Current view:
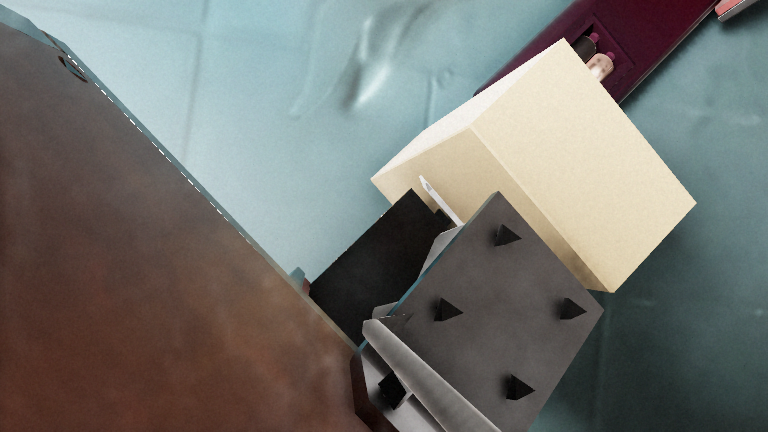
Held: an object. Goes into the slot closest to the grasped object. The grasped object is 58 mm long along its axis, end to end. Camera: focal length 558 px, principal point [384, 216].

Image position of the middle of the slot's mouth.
[455, 219]
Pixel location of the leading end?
[444, 215]
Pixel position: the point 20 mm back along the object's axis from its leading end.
[402, 257]
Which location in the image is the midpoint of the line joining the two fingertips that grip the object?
[315, 337]
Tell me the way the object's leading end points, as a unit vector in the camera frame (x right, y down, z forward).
[0.70, -0.67, 0.25]
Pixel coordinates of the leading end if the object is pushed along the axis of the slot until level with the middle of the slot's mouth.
[447, 212]
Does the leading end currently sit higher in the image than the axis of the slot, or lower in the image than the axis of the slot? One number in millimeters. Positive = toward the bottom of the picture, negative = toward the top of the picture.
-3.3
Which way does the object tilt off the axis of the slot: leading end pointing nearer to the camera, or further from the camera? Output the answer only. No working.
Further
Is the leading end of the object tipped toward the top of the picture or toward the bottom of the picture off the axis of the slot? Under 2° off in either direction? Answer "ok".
ok
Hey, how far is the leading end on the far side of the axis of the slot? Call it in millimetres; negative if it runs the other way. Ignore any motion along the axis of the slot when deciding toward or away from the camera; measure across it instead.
1.6
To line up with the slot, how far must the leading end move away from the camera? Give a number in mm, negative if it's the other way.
-1.6
